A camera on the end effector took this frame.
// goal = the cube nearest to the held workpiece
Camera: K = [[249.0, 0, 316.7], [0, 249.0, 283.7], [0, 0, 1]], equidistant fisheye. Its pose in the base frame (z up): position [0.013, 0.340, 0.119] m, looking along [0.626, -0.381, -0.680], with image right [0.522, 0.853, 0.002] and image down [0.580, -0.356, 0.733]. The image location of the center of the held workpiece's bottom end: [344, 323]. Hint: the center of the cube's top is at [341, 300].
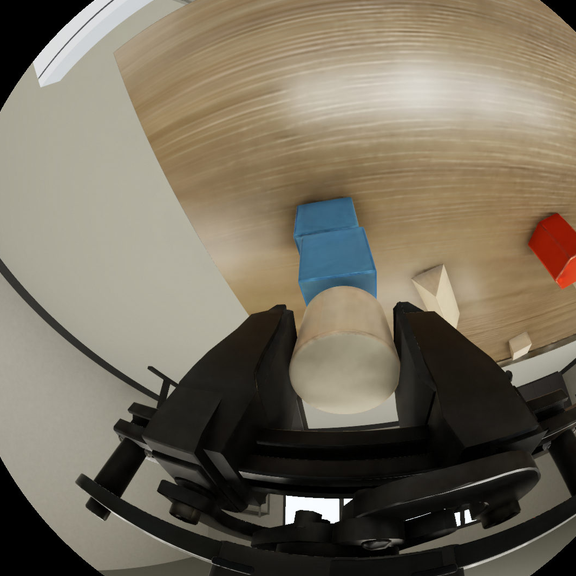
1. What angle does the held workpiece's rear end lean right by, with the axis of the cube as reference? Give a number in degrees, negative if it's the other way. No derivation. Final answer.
-2
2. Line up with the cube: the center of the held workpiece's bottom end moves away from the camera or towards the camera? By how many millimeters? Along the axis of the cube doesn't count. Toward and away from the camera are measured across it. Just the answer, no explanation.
Away, 2.6 mm
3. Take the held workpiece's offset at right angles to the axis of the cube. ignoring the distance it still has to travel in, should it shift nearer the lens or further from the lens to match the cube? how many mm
further from the lens, 2.6 mm
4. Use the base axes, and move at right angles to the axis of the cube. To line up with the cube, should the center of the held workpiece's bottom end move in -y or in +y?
-y
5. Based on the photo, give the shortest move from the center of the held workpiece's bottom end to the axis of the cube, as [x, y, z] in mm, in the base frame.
[2.1, -1.6, 0.0]
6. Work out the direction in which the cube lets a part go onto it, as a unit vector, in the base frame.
[0.00, 0.00, -1.00]
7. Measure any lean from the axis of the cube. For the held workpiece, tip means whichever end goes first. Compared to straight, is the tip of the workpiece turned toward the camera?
No
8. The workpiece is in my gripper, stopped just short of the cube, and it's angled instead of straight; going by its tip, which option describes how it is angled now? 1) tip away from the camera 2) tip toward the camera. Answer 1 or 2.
1
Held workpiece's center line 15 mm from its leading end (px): [344, 348]
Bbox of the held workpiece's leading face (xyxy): [303, 285, 385, 356]
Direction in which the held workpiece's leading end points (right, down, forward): [0.10, -0.35, 0.93]
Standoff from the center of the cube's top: 12.8 mm
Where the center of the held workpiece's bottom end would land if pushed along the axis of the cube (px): [342, 296]
